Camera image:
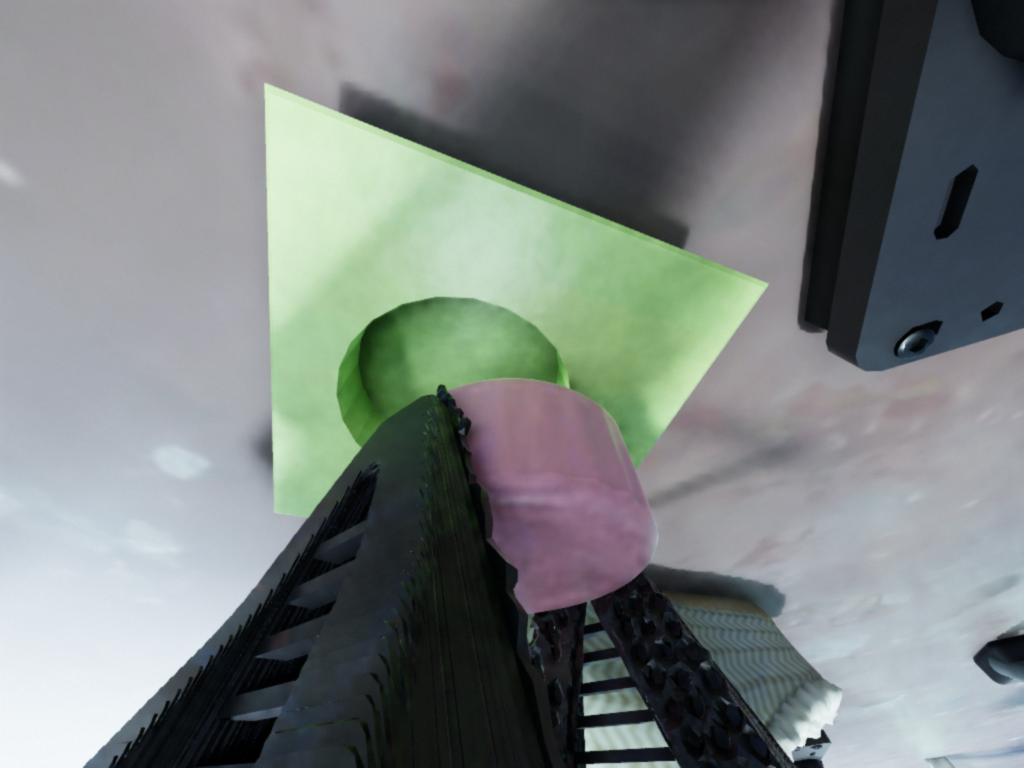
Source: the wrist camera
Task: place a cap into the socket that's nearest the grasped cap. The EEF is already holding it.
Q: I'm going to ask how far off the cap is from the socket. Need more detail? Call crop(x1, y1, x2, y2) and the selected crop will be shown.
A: crop(200, 150, 740, 690)
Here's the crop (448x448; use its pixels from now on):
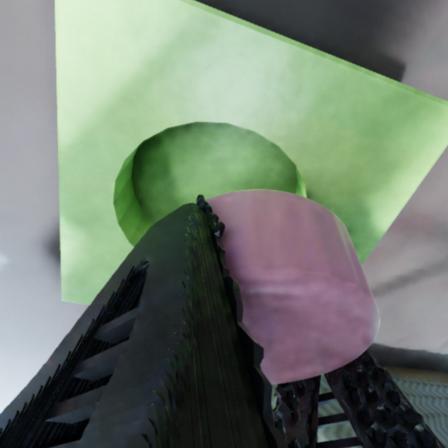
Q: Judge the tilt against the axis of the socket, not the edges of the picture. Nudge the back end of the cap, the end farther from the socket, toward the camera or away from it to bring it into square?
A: Toward the camera
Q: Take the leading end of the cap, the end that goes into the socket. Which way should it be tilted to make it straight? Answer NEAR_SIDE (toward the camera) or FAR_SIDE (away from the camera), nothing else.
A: FAR_SIDE
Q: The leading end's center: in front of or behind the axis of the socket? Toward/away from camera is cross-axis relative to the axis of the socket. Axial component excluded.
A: Behind
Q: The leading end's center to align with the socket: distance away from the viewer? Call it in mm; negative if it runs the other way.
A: -8.9
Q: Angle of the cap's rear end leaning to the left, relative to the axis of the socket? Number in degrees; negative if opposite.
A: 0
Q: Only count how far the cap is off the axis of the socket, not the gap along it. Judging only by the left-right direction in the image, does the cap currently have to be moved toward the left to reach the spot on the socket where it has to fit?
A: Yes
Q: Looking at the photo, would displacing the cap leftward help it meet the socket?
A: Yes
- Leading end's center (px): x=254, y=255
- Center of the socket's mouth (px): x=213, y=214
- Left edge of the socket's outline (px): x=115, y=214
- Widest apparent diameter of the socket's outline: 195 px
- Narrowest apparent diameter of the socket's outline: 158 px
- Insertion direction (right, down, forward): [-0.07, -0.52, 0.85]
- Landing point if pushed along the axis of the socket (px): x=253, y=238
